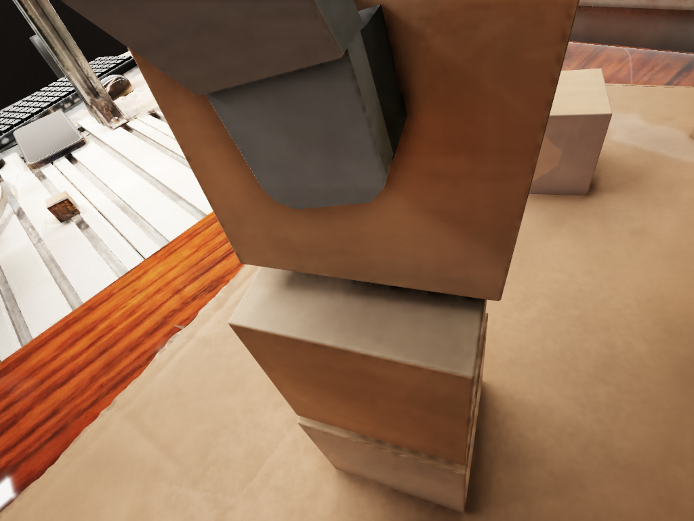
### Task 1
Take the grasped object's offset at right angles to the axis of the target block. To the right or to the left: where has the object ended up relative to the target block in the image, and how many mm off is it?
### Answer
To the right, 6.1 mm

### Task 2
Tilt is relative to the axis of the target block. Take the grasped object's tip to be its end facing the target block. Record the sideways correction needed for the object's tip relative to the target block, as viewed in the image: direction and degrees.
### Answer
Right, 3°

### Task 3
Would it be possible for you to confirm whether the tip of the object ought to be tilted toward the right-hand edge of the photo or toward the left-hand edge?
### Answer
It ought to be tilted toward the right-hand edge.

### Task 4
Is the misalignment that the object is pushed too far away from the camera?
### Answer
Yes

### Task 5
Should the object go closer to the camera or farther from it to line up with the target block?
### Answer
Closer

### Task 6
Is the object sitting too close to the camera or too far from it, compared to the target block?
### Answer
Too far

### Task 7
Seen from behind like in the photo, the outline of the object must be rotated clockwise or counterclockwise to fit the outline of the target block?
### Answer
clockwise

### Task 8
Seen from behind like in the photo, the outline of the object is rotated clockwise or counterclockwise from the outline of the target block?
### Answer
counterclockwise

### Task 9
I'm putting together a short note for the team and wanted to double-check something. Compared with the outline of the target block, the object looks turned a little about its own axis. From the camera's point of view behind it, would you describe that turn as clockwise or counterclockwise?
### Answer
Counterclockwise
